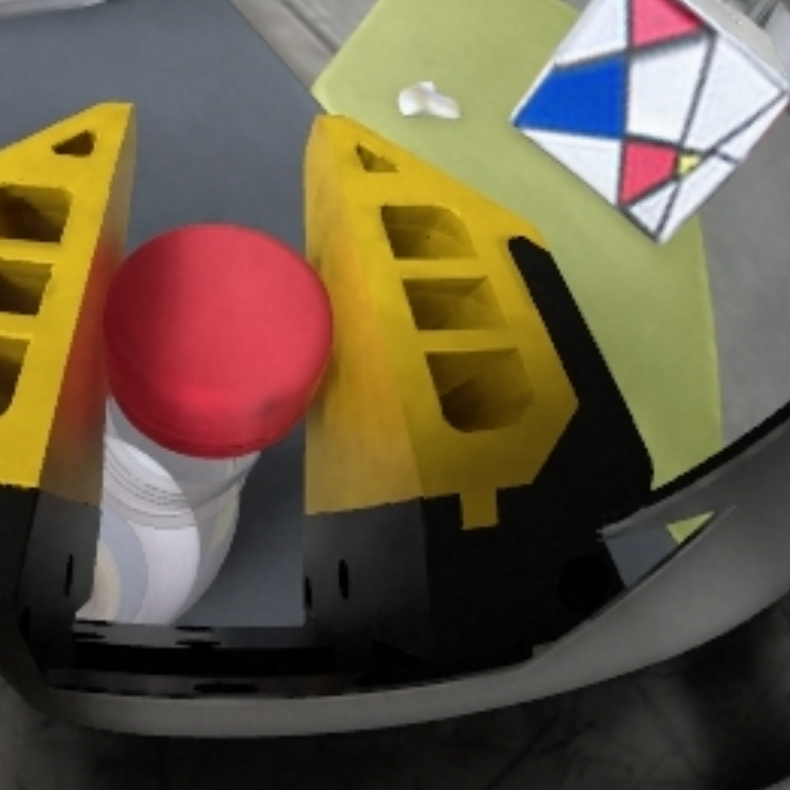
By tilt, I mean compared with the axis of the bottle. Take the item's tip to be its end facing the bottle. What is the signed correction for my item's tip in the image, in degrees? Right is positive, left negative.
-15.0°
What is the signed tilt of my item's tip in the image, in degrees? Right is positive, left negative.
15.0°
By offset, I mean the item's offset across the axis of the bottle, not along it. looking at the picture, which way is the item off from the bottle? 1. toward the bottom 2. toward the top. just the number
2
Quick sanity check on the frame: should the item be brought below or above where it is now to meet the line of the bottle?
Below
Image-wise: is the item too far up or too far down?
Too far up
